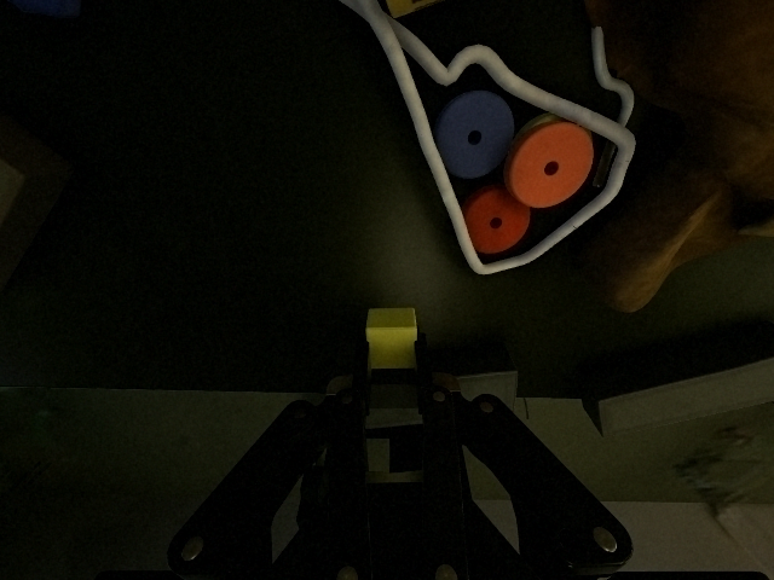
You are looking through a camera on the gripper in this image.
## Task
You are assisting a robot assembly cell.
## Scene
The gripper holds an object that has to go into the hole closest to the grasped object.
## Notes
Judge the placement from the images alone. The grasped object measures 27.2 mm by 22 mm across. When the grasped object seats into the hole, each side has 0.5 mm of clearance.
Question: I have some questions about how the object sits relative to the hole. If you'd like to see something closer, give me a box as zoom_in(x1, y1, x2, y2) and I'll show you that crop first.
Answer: zoom_in(340, 300, 470, 430)
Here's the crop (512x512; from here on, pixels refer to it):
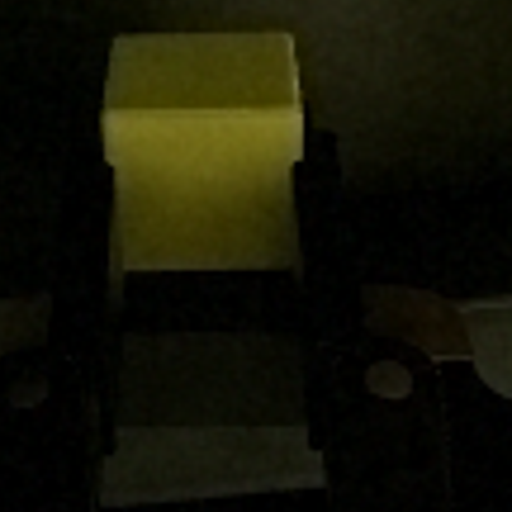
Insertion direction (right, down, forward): [0.04, 0.85, 0.53]
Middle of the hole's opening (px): (192, 219)
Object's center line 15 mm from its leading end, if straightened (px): (204, 150)
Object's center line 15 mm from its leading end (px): (204, 143)
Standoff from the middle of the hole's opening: 7 mm
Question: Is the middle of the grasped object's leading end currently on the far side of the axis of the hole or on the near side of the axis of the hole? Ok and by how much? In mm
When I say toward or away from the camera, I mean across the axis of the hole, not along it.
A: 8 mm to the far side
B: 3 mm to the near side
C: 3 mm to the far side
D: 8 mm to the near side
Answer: D
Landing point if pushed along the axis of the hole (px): (209, 255)
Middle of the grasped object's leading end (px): (207, 224)
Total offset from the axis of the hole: 8 mm
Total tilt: 6°
